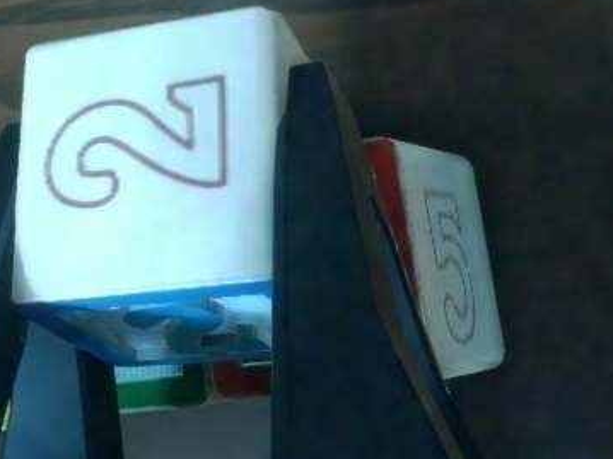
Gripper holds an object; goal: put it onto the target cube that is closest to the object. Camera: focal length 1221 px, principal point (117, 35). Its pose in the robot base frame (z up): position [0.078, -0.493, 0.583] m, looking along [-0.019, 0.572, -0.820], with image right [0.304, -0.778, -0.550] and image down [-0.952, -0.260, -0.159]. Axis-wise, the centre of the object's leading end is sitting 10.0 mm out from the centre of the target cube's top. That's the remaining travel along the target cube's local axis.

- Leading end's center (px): (229, 239)
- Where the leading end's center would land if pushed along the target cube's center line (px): (265, 240)
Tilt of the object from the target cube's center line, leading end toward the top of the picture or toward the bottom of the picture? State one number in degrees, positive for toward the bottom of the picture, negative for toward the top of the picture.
16.5
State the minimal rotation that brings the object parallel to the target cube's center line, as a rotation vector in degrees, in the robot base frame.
[-3, -19, 0]
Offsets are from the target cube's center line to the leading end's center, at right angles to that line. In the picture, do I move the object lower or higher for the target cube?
Move it lower in the picture.
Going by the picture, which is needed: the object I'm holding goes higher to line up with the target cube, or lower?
lower
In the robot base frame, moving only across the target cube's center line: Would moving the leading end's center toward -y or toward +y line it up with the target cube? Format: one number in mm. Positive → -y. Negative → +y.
6.0
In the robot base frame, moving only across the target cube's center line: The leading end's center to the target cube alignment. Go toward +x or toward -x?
-x
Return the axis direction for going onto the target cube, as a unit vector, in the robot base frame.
[0.00, 0.00, -1.00]
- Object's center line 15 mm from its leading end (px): (188, 198)
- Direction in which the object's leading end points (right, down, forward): [0.38, 0.44, 0.81]
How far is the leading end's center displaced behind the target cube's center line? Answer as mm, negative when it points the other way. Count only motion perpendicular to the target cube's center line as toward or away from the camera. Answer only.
5.1
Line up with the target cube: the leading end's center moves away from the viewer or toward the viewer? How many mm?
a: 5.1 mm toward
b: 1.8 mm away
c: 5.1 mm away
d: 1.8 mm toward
a
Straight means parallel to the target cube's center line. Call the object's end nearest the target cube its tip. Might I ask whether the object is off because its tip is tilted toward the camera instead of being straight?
No
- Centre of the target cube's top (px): (301, 270)
